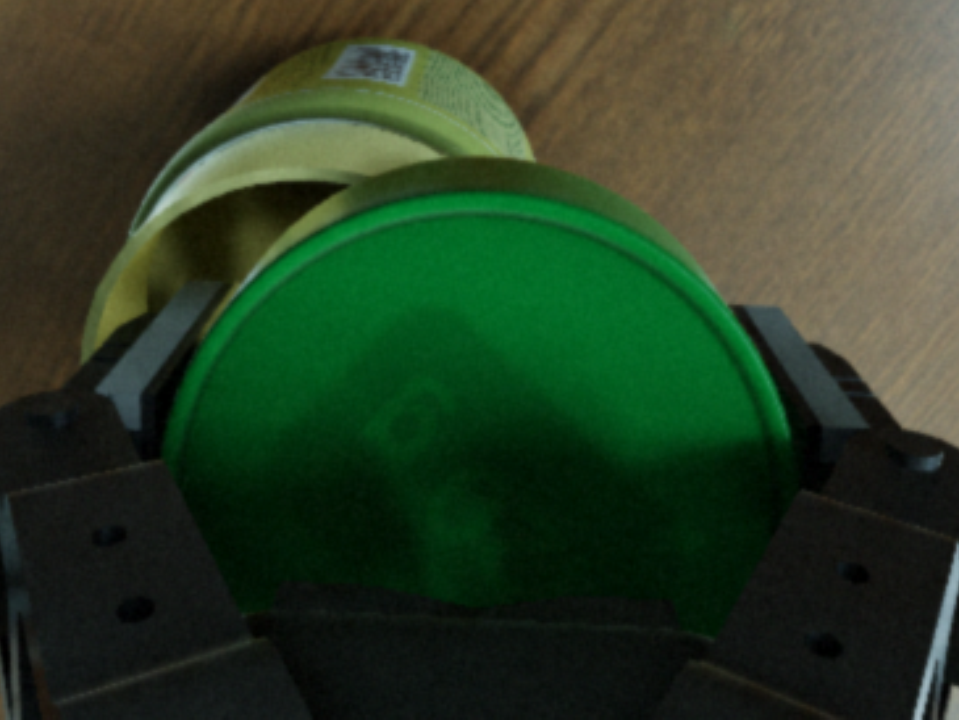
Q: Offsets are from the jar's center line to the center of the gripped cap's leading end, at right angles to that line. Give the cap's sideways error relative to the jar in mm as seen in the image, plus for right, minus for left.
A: +21.8 mm

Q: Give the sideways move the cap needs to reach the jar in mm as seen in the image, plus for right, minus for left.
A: -21.8 mm

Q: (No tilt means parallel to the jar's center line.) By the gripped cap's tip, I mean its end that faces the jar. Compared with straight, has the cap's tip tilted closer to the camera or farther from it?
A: Farther from the camera.

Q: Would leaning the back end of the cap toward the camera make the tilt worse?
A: Yes
